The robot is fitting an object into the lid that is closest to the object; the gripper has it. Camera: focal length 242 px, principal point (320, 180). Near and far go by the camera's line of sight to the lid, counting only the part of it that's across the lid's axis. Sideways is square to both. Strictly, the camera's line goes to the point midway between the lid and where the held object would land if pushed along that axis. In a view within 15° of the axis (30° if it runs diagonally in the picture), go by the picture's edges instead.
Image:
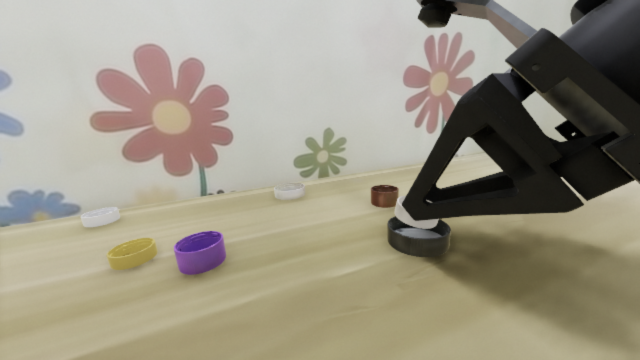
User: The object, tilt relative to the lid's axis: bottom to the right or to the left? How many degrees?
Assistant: 12° left

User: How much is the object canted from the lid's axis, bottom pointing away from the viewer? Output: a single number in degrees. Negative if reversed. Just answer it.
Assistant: 4

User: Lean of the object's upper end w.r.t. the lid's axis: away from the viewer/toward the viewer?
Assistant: toward

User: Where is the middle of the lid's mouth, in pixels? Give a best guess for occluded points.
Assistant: (417, 225)

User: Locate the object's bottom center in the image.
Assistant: (414, 217)

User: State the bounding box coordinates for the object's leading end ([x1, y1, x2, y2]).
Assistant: [394, 207, 436, 229]

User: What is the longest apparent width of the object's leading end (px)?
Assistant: 44

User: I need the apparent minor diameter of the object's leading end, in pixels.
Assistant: 18

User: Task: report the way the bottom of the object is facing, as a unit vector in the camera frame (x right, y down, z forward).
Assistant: [-0.11, 0.92, 0.37]

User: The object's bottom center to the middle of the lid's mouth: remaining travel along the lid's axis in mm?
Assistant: 5 mm

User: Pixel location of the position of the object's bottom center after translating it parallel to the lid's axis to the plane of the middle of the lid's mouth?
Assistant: (414, 224)
